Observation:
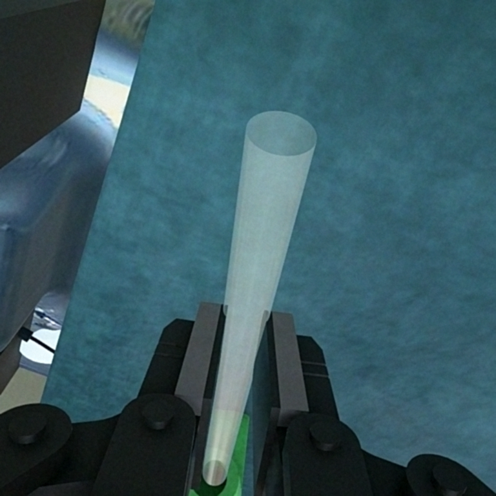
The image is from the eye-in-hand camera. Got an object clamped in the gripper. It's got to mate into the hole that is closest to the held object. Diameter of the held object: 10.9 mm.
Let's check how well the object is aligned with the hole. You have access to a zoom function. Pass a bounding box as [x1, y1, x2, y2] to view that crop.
[140, 396, 240, 496]
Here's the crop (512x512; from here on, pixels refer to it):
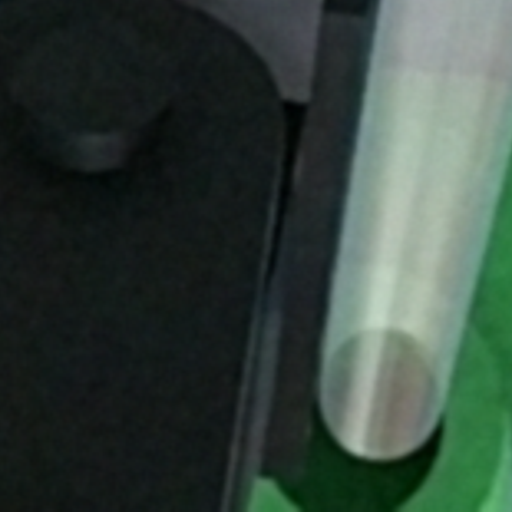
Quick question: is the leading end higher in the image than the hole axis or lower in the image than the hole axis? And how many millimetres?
2 mm higher
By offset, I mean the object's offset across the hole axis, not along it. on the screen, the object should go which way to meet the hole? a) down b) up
a
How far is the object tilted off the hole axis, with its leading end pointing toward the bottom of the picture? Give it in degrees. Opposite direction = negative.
+2
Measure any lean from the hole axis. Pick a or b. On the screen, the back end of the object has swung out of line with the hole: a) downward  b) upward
b
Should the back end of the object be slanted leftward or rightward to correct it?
It should be slanted leftward.
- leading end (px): (382, 392)
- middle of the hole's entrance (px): (351, 422)
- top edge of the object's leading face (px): (384, 327)
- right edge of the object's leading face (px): (444, 394)
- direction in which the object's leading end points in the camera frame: [-0.11, 0.63, 0.77]
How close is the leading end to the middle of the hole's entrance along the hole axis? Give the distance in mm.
Hard to tell from nearly end-on: about 0 to 19 mm. A side view would settle it.
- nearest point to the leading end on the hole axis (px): (347, 411)
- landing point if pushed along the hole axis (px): (385, 403)
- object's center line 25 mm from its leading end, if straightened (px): (358, 320)
